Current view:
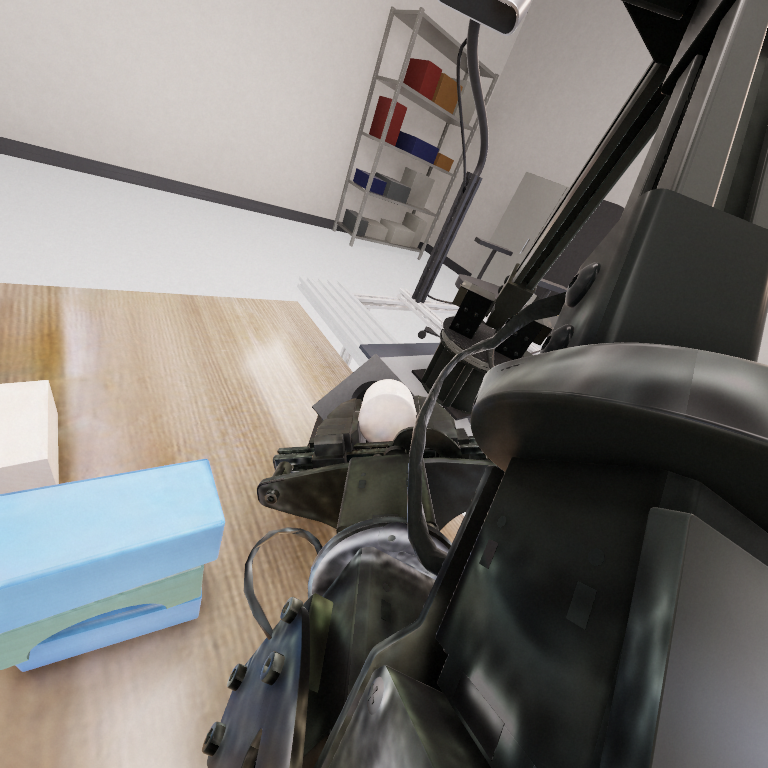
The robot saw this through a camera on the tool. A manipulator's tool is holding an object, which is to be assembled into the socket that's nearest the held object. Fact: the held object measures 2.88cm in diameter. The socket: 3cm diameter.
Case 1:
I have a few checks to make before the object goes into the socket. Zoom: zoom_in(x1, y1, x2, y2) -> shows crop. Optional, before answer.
zoom_in(320, 330, 460, 470)
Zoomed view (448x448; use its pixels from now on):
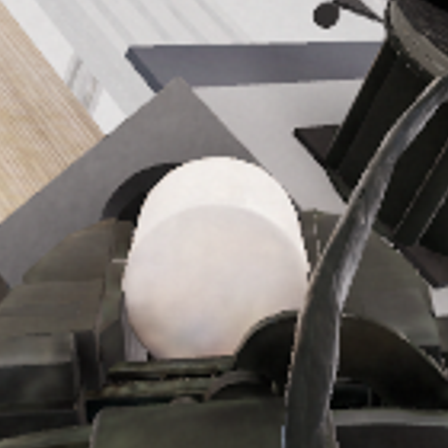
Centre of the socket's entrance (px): (175, 238)
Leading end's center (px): (218, 235)
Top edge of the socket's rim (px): (176, 162)
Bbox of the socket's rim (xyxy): [96, 162, 254, 317]
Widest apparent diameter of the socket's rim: 158 px
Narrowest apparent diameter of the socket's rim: 154 px
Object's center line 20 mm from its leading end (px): (217, 271)
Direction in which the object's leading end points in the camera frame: [0.02, -0.23, 0.97]

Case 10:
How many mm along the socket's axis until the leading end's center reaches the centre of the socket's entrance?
Unclear when looking along the axis: probably 1 to 22 mm. A look from the side would settle it.
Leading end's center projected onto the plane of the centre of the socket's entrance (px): (218, 247)
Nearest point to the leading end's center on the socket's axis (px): (172, 225)

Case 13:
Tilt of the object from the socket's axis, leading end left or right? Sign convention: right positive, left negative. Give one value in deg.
0

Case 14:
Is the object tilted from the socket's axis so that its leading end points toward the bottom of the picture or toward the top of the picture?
Up

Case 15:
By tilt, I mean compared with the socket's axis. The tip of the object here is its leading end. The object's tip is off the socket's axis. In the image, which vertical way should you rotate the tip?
Down

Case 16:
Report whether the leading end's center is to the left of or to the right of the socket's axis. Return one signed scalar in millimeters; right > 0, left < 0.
8

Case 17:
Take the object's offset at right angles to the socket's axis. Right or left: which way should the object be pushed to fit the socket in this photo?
It should be pushed to the left.

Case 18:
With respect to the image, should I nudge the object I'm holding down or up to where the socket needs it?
up

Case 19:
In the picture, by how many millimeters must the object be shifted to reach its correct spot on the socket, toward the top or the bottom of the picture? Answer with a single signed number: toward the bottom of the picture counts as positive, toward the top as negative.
-2 mm
